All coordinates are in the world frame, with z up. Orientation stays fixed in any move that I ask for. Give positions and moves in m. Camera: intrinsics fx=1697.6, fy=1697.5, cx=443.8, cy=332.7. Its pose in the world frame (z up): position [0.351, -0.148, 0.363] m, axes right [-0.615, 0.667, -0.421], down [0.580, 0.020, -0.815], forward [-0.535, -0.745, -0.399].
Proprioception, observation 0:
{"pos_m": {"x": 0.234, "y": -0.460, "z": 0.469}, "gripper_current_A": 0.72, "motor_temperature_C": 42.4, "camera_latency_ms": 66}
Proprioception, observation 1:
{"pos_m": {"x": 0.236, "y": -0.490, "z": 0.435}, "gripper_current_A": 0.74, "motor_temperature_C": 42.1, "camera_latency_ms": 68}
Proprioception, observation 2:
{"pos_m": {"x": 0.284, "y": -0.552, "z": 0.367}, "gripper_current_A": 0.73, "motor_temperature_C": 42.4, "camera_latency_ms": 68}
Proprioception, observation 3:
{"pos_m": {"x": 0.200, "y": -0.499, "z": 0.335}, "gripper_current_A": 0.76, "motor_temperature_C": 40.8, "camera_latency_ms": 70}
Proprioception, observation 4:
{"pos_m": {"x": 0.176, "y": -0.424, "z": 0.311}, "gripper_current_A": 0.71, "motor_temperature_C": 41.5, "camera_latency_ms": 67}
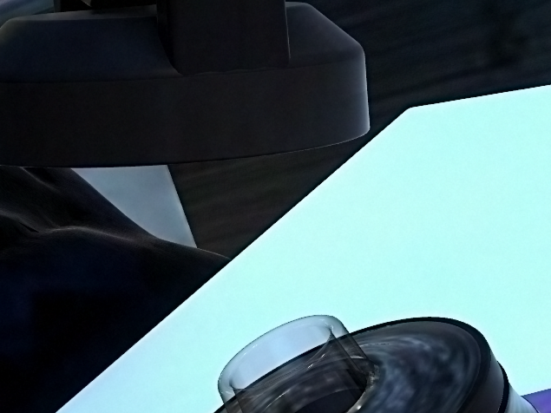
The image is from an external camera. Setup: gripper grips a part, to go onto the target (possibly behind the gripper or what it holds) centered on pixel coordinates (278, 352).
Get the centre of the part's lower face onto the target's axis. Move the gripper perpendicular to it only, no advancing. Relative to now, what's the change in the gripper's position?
{"x": 0.003, "y": 0.001, "z": 0.000}

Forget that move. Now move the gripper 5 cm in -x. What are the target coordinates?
{"x": 0.126, "y": -0.424, "z": 0.311}

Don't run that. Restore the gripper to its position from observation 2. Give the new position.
{"x": 0.284, "y": -0.552, "z": 0.367}
